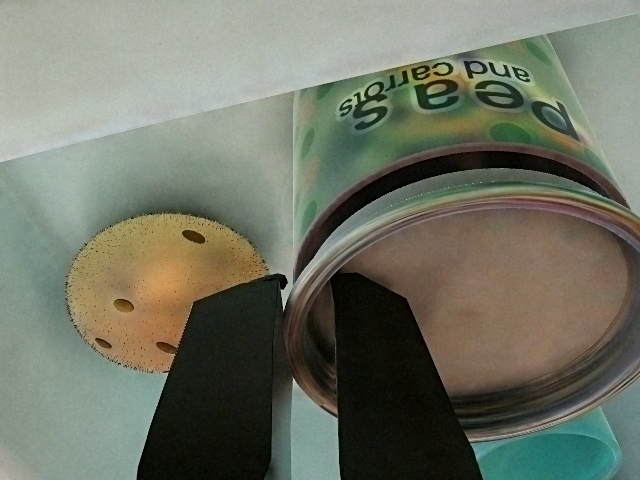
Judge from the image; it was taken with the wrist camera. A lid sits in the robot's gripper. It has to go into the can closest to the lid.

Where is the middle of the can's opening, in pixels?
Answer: (462, 279)

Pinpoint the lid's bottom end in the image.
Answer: (468, 299)

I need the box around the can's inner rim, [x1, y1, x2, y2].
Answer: [303, 153, 629, 372]

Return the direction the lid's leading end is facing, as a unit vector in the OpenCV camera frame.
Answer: [-0.02, -0.69, 0.72]

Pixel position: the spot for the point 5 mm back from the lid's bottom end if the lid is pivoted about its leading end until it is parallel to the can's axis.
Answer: (473, 321)

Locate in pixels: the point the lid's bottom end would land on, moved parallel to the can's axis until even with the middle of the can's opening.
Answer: (461, 266)

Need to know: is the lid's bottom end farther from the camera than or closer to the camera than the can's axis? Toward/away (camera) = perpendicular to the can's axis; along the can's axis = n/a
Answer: Closer

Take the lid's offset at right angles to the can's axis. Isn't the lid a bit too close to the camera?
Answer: Yes

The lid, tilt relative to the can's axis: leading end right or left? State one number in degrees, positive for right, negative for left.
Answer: 0

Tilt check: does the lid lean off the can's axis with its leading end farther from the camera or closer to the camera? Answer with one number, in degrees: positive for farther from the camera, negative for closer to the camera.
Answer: 1

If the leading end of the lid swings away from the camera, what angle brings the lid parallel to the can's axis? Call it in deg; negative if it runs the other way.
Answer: -1
